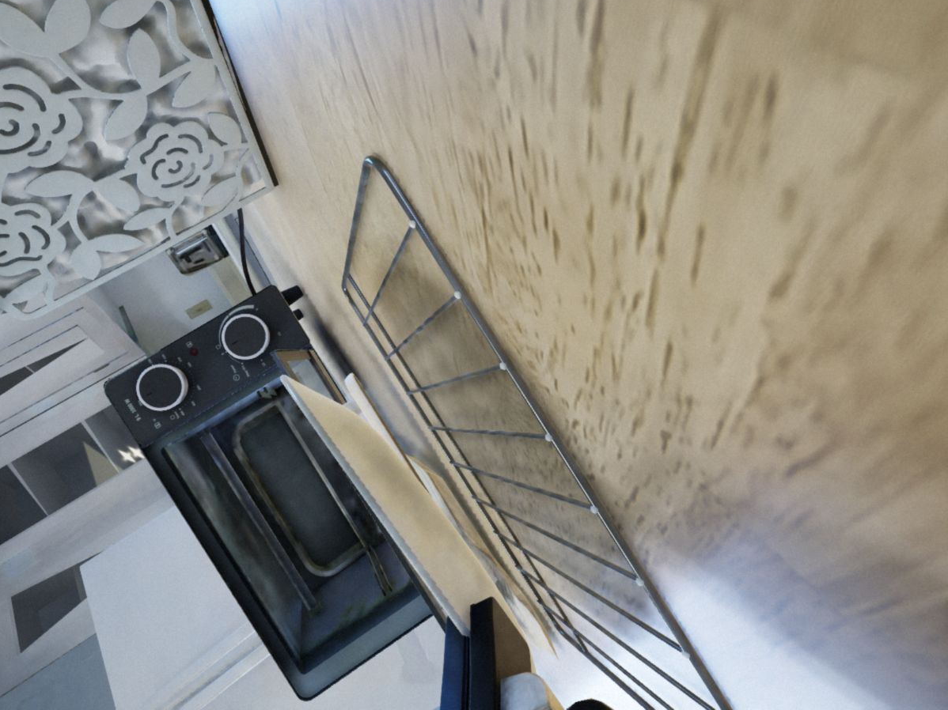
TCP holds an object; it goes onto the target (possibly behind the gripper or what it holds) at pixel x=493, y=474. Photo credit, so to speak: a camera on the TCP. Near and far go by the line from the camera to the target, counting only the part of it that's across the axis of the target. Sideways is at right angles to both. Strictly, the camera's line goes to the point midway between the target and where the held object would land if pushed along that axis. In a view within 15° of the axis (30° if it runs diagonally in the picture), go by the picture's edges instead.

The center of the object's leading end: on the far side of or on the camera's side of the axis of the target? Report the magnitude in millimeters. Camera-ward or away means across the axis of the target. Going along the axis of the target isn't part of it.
Can't tell exactly from this view: somewhere between 15.0 mm to the camera's side and 4.0 mm to the camera's side. A closer look or another angle would help.
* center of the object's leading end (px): (438, 520)
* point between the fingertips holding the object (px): (487, 629)
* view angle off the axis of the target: 79 degrees
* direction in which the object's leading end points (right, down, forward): [0.78, -0.57, 0.26]
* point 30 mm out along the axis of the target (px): (437, 515)
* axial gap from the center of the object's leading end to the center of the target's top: 31.5 mm
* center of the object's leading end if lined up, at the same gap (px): (434, 517)
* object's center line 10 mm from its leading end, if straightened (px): (418, 535)
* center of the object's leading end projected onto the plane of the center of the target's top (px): (499, 476)
